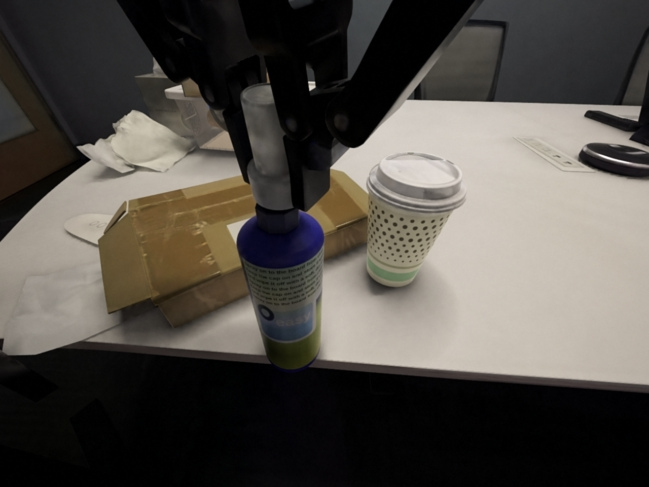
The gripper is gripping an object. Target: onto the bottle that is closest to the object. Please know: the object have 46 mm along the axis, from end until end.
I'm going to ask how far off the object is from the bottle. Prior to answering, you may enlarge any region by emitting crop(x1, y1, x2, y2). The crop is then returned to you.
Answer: crop(200, 60, 420, 280)
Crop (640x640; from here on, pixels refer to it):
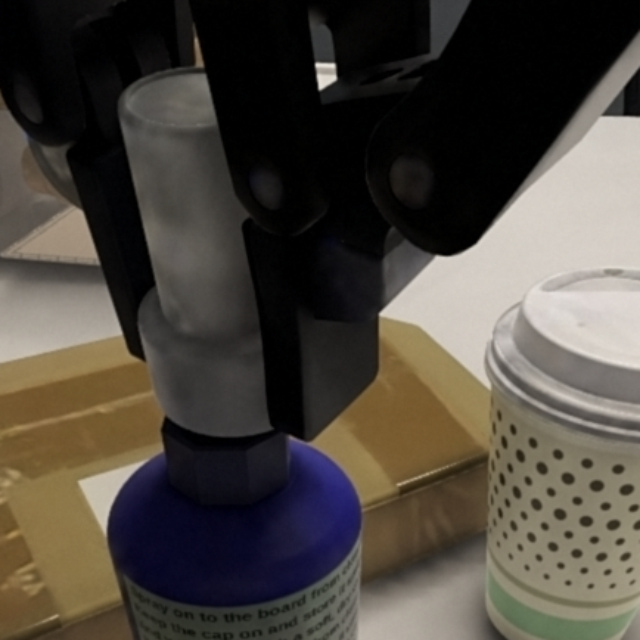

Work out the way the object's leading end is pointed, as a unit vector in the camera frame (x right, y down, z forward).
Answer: [-0.01, 0.61, 0.79]

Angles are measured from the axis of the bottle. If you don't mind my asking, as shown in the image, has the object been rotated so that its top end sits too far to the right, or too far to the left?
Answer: Its top end sits 3° too far to the left.

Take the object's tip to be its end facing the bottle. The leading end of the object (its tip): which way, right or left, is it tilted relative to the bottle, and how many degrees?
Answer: Right, 3°

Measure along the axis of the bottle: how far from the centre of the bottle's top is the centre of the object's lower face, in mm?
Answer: 7.6 mm

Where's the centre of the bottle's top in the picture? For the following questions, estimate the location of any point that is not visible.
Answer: (225, 416)

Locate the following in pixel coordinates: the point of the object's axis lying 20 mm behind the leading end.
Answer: (221, 277)

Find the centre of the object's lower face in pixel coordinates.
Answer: (238, 379)

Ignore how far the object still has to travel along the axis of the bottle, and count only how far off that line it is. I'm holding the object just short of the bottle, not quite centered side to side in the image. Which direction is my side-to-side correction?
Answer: Leftward.

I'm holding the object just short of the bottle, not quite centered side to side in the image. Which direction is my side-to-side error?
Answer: Rightward.

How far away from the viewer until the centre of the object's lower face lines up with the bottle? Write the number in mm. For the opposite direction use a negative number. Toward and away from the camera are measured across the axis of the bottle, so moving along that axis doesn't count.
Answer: 0.9

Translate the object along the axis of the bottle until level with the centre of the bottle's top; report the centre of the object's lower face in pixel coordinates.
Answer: (241, 417)

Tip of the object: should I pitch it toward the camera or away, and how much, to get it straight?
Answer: Toward, 11°
